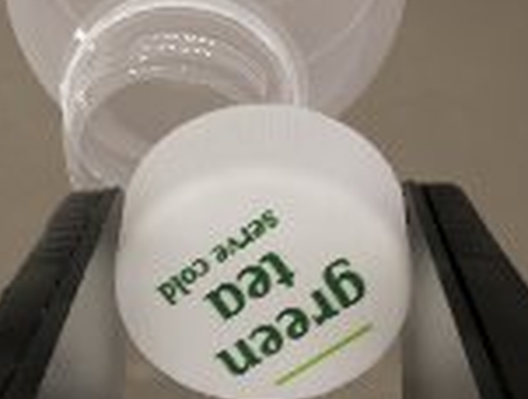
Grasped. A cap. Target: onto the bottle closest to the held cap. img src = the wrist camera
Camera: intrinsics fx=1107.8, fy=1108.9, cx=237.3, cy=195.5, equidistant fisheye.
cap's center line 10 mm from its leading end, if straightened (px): [262, 284]
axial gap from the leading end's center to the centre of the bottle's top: 10.9 mm
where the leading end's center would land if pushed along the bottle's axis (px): [265, 174]
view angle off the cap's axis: 35 degrees
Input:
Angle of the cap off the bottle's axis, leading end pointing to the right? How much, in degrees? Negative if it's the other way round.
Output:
-1
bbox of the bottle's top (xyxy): [66, 66, 277, 248]
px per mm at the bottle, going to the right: 8.7
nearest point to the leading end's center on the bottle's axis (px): [162, 214]
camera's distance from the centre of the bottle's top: 12.8 cm
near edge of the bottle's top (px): [178, 65]
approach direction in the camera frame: [0.04, -0.54, 0.84]
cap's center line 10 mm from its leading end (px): [263, 285]
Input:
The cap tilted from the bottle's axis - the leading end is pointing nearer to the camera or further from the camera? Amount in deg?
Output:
1 degree nearer
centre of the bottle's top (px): [171, 162]
